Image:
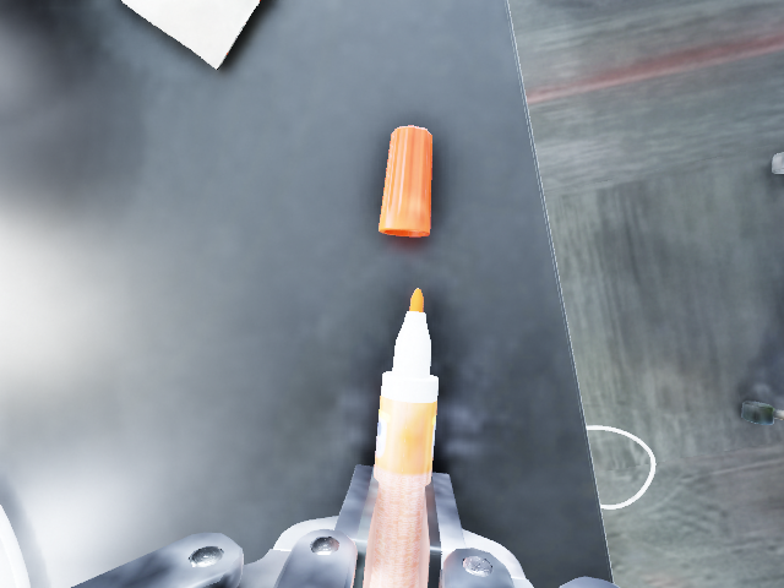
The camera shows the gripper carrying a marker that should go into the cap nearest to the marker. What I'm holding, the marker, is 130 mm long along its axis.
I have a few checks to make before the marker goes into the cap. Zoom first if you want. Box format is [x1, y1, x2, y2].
[340, 150, 570, 380]
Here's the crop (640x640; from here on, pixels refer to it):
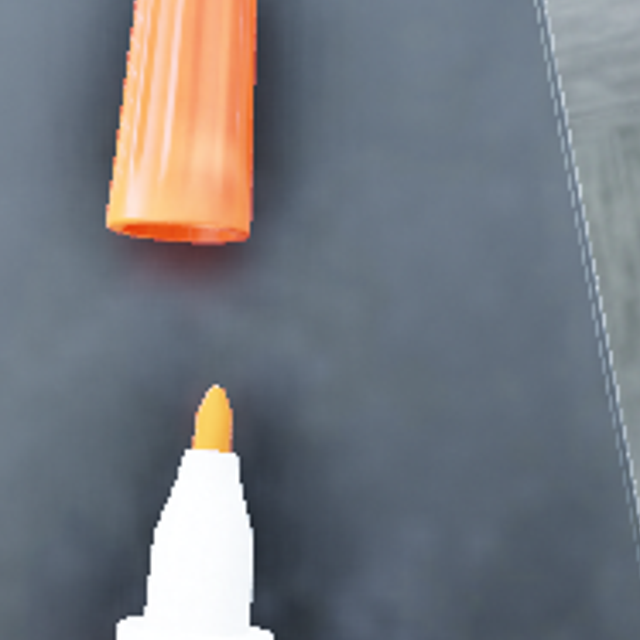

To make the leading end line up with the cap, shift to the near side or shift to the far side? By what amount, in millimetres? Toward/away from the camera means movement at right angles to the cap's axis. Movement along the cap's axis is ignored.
Hard to tell from this view: somewhere between 13.0 mm to the near side and 2.0 mm to the near side. I'd look again from closer, or from another side.

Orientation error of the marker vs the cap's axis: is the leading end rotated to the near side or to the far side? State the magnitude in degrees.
far side, 6°

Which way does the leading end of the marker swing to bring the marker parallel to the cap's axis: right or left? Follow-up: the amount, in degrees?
0°

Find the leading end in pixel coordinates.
[217, 385]

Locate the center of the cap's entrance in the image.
[177, 232]

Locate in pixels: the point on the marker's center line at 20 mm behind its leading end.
[200, 578]

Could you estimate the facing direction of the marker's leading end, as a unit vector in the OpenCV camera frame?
[0.09, -0.99, 0.07]

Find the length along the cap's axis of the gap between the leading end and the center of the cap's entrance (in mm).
15.0 mm

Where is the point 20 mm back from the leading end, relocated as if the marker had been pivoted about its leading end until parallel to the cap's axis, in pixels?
[201, 575]

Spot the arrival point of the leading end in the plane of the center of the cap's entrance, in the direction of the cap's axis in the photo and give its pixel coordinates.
[228, 241]
